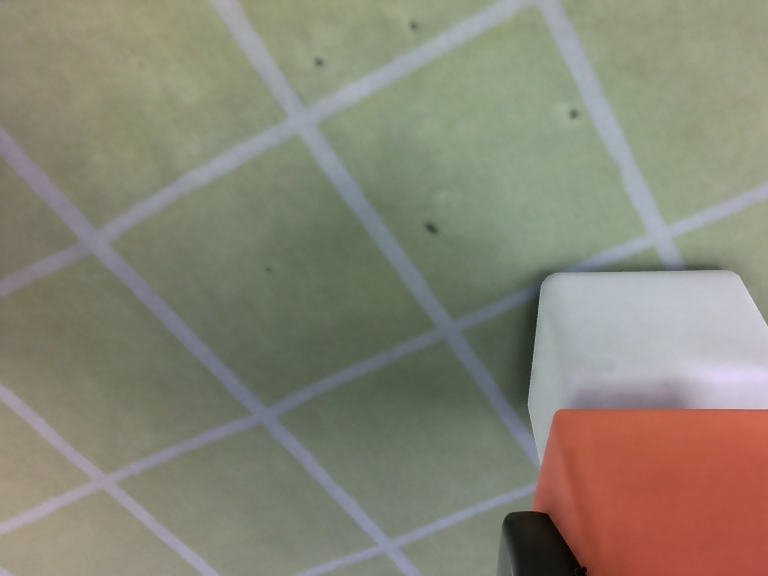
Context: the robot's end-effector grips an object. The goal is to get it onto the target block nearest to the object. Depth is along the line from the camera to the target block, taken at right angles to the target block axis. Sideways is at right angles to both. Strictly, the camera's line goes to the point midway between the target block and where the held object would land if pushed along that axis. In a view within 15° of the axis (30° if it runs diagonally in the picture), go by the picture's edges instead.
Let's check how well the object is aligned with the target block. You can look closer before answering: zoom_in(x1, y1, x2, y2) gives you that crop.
zoom_in(320, 166, 730, 576)
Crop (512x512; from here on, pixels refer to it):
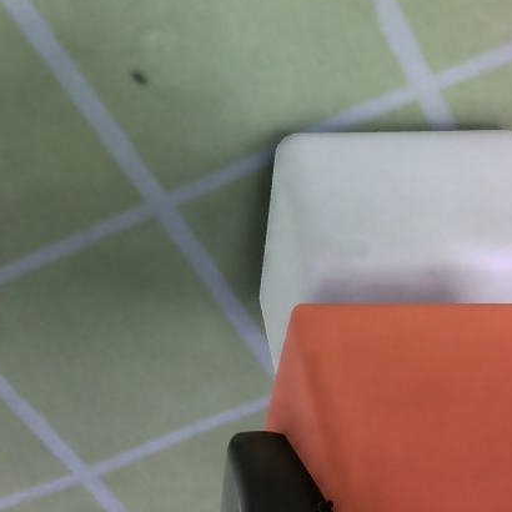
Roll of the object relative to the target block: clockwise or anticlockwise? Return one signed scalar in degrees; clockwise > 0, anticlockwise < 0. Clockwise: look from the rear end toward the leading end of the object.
2
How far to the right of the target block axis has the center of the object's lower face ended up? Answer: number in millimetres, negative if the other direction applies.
-2.9
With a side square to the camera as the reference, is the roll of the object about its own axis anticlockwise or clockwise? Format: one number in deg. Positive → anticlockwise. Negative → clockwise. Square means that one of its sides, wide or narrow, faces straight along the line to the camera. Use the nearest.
-23
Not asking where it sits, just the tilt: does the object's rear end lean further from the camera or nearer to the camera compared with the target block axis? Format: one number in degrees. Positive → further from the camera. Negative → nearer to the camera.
4
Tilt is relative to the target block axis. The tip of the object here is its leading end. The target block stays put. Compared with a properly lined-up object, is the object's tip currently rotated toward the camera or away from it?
The tip is rotated 4° toward the camera.
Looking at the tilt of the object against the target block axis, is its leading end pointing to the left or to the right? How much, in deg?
Right, 1 deg
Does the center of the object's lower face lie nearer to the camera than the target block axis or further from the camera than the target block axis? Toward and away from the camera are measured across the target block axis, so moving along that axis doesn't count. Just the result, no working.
Nearer
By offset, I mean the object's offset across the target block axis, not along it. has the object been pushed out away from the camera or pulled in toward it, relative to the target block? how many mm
pulled in toward the camera, 8.1 mm
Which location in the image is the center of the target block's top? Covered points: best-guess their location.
(433, 357)
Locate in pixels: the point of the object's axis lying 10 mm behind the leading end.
(447, 482)
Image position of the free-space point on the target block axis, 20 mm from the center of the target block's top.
(482, 492)
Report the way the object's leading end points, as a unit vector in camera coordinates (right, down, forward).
[-0.03, -0.66, 0.75]
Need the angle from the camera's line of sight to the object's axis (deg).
56 deg
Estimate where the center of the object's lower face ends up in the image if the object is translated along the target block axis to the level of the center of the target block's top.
(395, 321)
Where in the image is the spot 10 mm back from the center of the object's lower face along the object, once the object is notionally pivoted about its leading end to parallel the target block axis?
(447, 477)
